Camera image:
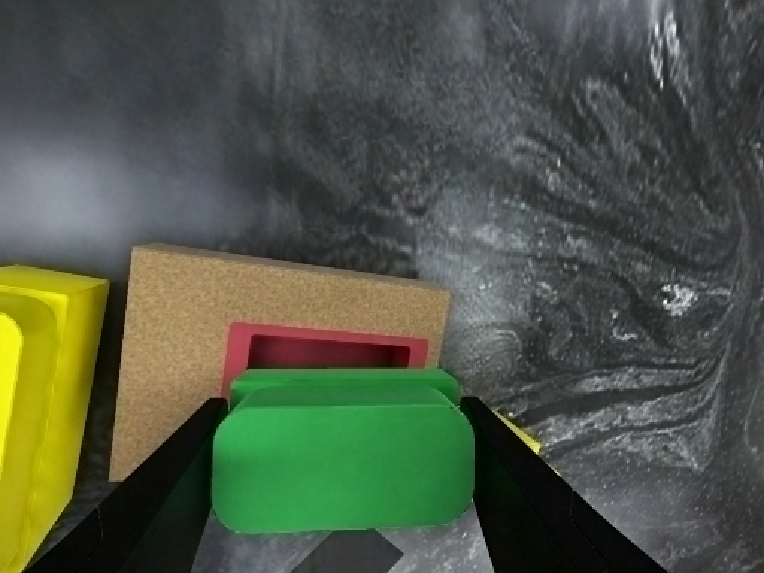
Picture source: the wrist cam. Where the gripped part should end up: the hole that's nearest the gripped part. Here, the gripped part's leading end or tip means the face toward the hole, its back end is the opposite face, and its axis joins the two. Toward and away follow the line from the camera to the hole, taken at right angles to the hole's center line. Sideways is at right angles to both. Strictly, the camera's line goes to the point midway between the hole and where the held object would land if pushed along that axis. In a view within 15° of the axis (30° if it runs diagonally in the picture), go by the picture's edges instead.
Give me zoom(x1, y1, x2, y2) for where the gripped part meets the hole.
zoom(120, 213, 480, 573)
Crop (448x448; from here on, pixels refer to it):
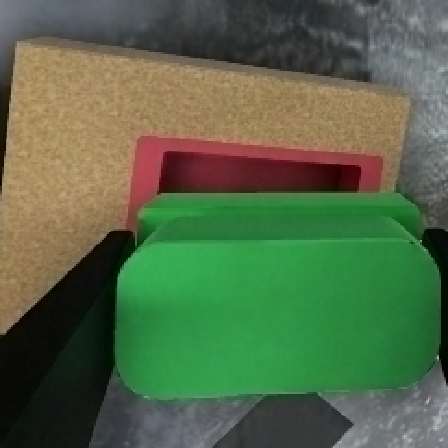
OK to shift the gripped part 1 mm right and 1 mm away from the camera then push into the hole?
No. Tilt the gripped part's back end 7 deg right and 15 deg away from the camera, pivoting on its leading end. Turn it 7 deg clockwise, as seen from its back end. Then make that move, and push it straight in.
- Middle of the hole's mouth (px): (262, 208)
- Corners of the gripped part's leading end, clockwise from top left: (157, 193), (401, 192), (399, 312), (154, 319)
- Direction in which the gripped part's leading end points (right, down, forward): [-0.10, 0.03, 0.99]
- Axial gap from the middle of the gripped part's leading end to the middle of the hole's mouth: 32 mm
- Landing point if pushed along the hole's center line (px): (259, 208)
